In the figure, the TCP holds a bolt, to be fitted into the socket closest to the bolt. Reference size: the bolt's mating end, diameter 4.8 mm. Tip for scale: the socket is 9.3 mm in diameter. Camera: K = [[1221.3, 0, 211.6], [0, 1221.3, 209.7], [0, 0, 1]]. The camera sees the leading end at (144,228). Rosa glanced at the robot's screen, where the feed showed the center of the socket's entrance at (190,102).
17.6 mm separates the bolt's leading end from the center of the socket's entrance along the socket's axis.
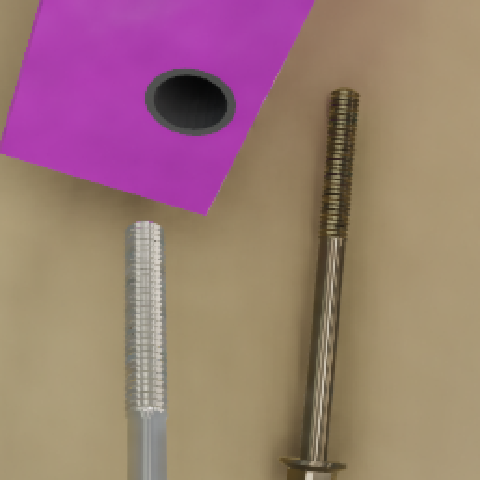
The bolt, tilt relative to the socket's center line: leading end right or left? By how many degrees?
10° left
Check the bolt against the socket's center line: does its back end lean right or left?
Right
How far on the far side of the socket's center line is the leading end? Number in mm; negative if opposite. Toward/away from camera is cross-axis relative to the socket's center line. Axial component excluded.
4.6
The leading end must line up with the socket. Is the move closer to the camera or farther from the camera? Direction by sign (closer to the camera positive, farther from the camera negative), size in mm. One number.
4.6
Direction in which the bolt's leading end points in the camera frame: [-0.04, -0.83, 0.55]
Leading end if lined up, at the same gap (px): (171,207)
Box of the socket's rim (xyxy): [153, 75, 227, 129]
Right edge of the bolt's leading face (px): (164,229)
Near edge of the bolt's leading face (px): (146,217)
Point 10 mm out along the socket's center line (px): (180,160)
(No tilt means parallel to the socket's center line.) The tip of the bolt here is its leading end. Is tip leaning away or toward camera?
toward
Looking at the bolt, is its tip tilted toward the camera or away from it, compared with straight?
toward
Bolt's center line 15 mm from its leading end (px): (145,340)
